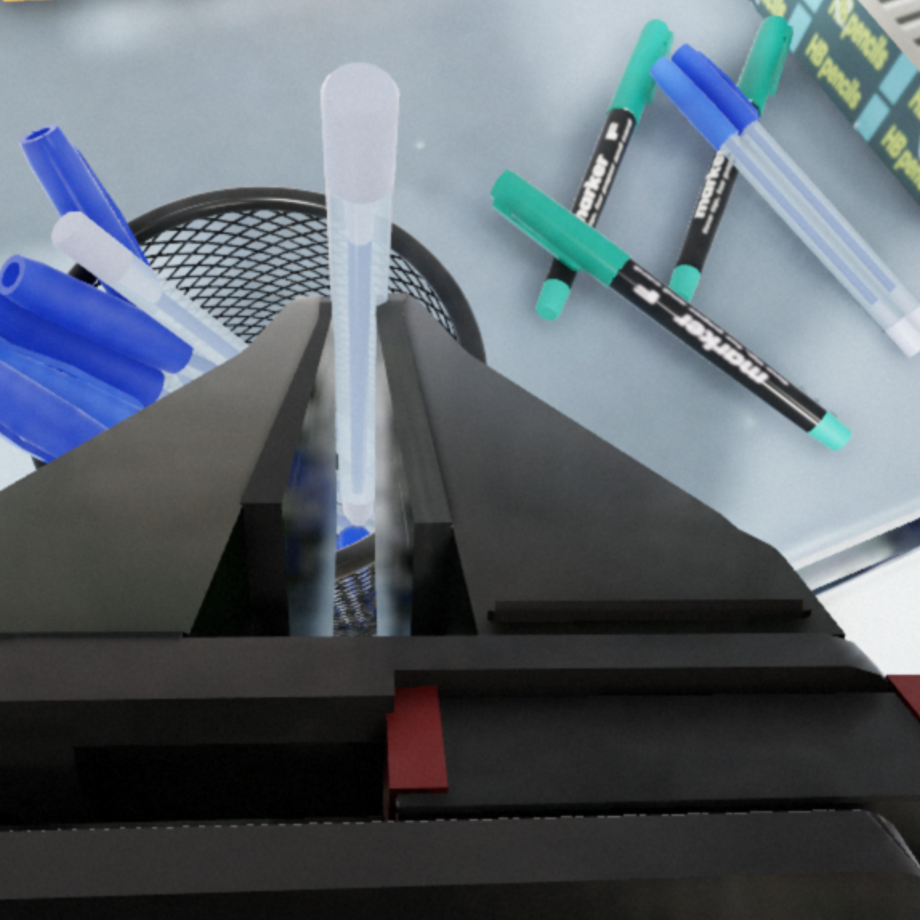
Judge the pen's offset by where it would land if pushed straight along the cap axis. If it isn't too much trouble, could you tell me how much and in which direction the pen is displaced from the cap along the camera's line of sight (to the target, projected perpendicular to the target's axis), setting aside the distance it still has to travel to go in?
2.9 mm toward the camera

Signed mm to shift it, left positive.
0.9 mm

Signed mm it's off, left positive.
-0.9 mm
